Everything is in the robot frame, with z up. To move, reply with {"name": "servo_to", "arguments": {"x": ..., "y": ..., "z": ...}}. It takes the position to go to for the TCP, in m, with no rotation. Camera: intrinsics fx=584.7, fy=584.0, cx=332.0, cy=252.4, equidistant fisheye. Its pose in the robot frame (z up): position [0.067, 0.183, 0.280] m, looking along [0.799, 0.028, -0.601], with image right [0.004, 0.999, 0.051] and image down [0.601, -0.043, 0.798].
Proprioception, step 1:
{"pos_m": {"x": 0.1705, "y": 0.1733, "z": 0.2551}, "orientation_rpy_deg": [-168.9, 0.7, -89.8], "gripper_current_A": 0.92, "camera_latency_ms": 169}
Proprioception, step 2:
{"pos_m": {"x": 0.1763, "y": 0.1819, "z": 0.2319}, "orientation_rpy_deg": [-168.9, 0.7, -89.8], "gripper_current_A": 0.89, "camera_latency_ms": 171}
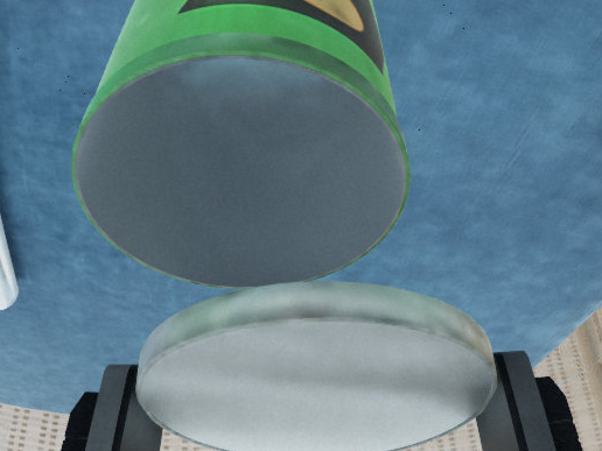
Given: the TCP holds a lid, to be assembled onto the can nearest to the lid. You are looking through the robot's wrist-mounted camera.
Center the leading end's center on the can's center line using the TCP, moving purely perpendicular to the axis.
{"name": "servo_to", "arguments": {"x": 0.1539, "y": 0.1682, "z": 0.2319}}
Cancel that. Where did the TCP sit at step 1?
{"x": 0.1705, "y": 0.1733, "z": 0.2551}
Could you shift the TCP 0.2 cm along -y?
{"name": "servo_to", "arguments": {"x": 0.1763, "y": 0.1799, "z": 0.2319}}
